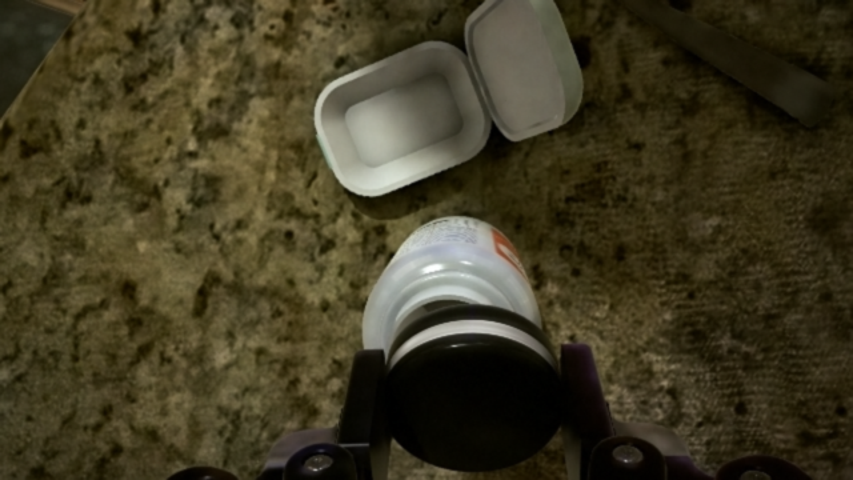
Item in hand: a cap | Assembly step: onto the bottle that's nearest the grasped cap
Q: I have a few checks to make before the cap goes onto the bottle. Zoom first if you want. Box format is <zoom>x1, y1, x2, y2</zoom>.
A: <zoom>350, 200, 630, 480</zoom>
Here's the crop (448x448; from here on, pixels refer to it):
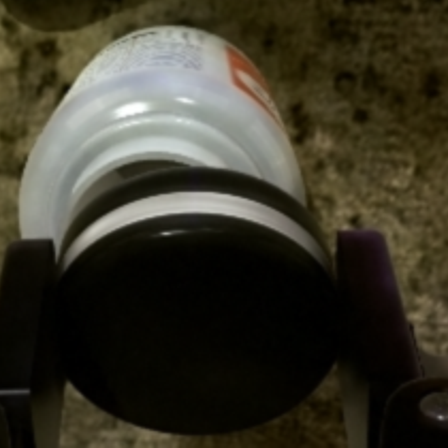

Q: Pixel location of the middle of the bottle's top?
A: (156, 252)

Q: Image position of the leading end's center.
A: (194, 271)

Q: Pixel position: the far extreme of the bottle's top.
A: (150, 350)

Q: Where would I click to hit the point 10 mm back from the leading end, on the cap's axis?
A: (194, 321)

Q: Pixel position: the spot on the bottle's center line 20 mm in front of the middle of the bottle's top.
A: (151, 293)

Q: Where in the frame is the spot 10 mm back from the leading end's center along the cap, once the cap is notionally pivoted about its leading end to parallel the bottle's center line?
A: (193, 292)

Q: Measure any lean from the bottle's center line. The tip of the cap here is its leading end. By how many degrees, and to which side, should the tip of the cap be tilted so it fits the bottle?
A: 2.3° to the right

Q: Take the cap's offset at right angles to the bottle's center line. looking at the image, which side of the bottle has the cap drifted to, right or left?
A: right

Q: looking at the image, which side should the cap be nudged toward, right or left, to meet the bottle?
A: left

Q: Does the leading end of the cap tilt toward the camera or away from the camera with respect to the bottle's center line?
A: Toward

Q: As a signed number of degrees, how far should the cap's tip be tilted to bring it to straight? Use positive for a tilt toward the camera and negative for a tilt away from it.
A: -26.3°

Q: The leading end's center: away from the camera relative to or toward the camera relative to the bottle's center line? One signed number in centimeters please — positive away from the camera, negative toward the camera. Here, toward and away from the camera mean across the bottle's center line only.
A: -0.1
